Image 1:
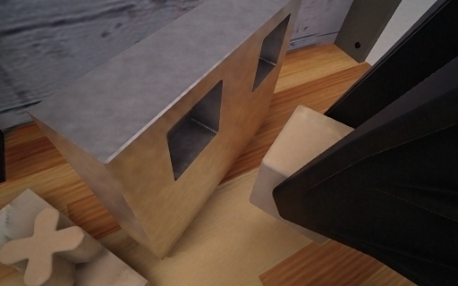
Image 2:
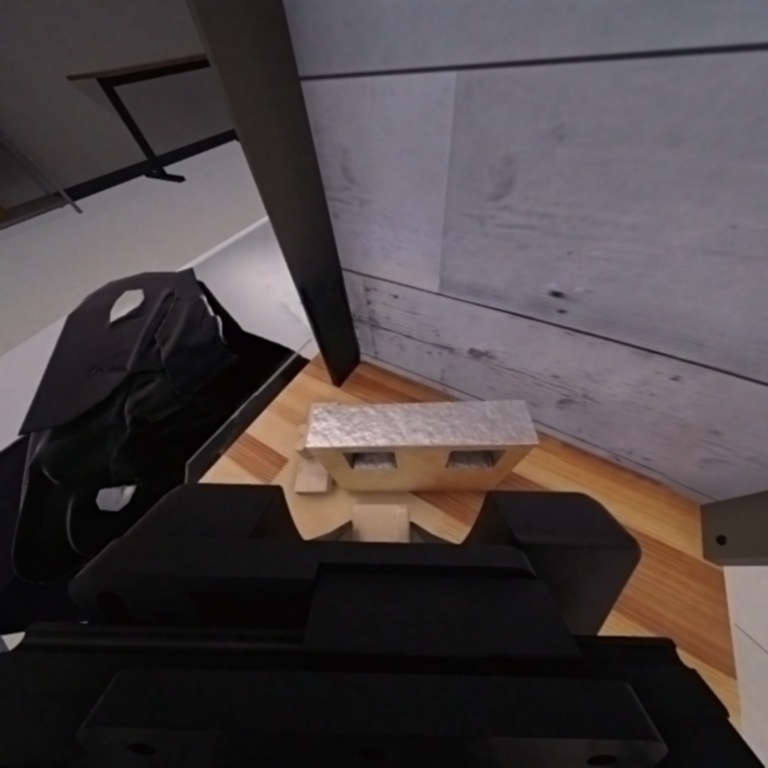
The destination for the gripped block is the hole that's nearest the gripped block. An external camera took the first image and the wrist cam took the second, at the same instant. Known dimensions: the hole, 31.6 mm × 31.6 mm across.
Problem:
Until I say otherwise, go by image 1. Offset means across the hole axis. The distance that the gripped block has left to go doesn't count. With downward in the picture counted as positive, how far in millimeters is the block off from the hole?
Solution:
-6.2 mm

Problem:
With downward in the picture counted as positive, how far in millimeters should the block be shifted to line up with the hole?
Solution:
+6.2 mm

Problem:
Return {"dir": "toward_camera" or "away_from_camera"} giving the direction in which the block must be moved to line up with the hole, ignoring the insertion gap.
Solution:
{"dir": "toward_camera"}

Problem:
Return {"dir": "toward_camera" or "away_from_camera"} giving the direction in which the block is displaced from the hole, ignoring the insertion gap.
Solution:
{"dir": "away_from_camera"}

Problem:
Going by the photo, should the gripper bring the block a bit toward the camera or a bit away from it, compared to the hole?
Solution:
A bit toward the camera, 5.1 mm.
